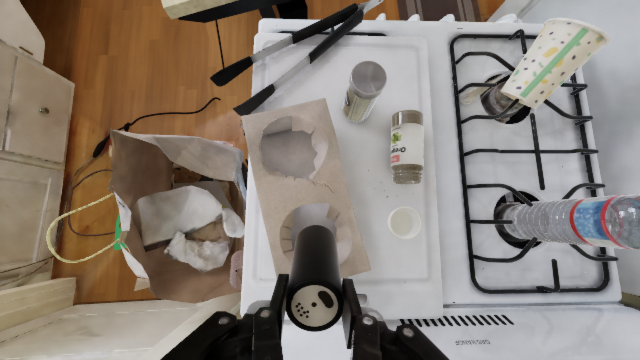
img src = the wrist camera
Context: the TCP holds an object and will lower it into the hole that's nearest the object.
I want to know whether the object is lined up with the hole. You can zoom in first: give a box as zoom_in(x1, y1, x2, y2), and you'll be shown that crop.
zoom_in(240, 170, 400, 330)
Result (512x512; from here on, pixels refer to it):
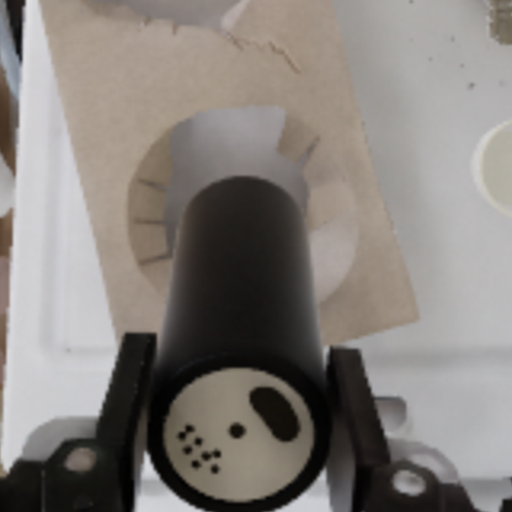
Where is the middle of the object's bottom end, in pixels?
(242, 236)
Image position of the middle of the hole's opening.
(242, 214)
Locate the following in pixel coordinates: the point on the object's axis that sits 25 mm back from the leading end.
(242, 275)
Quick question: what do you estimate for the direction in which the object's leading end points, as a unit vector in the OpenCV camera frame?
[-0.01, -0.18, 0.98]
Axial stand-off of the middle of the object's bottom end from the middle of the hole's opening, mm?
Hard to tell from nearly end-on: about 17 to 48 mm. A side view would settle it.
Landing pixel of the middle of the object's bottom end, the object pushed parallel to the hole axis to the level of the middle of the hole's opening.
(241, 224)
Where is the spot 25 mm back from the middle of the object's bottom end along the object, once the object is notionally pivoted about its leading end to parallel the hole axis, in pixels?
(244, 246)
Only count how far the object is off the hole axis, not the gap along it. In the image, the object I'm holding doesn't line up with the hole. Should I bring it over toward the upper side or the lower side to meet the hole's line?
upper
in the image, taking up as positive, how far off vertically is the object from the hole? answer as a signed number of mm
-3.5 mm
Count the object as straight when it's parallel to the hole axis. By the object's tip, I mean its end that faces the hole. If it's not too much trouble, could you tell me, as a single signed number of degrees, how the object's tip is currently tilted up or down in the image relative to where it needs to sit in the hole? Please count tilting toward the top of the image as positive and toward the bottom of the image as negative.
+19°
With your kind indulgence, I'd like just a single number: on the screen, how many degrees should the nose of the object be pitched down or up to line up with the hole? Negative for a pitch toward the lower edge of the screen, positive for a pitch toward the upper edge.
-19°
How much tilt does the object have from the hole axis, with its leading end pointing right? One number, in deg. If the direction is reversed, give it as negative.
+1
